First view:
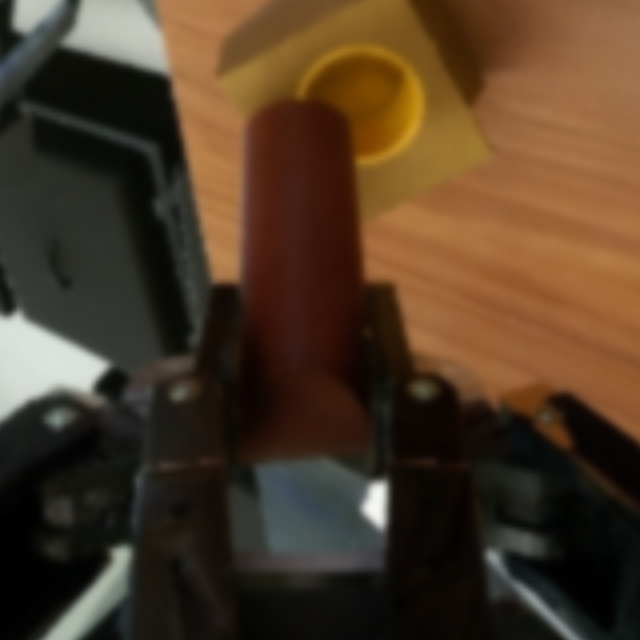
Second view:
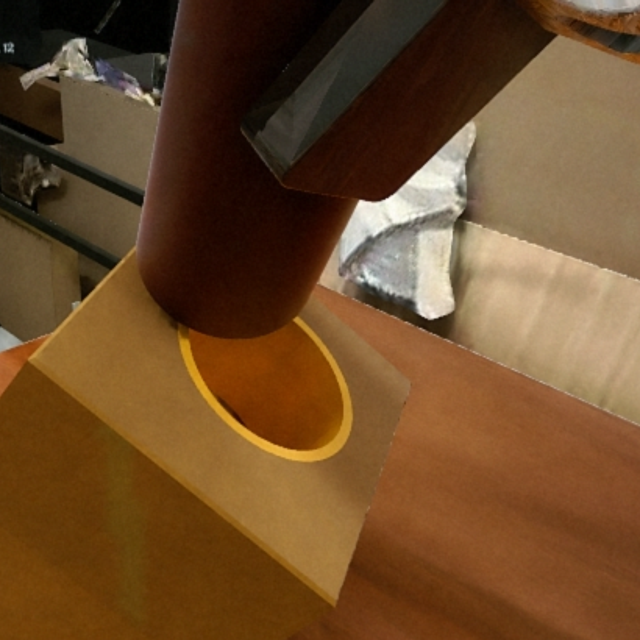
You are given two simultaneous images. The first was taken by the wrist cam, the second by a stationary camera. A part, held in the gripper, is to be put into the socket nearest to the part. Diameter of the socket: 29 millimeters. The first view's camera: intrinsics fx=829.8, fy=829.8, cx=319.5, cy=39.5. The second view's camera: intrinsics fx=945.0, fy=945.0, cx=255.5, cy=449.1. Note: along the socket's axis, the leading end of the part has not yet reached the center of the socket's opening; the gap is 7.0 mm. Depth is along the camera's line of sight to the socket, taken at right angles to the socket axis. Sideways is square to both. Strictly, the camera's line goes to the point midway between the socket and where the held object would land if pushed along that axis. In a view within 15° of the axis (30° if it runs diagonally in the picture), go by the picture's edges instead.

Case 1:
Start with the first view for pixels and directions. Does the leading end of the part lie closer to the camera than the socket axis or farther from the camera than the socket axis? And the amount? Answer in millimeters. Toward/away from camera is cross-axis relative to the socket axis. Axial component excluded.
1.5 mm farther
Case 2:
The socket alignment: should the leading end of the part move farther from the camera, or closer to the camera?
closer
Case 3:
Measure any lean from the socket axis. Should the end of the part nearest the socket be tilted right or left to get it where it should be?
left
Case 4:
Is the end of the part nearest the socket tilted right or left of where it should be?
right
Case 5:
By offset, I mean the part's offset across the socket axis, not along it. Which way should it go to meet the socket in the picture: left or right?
Right
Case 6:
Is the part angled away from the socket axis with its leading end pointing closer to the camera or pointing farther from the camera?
closer
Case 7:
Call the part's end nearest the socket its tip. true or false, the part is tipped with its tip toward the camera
true
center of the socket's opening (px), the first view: (359, 106)
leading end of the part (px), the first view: (298, 133)
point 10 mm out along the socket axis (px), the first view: (363, 123)
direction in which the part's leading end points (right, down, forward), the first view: [-0.04, -0.72, 0.70]
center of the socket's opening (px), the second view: (269, 369)
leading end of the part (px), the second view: (226, 259)
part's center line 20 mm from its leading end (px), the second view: (256, 174)
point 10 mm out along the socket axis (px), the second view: (309, 330)
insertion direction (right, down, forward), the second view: [-0.58, 0.51, 0.64]
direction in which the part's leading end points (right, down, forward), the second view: [-0.22, 0.37, 0.90]
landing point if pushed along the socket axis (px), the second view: (201, 288)
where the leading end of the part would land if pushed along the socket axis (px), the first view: (297, 121)
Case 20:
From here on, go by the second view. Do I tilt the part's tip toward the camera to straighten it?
Yes.
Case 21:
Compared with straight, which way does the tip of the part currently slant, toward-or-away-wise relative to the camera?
Away from the camera
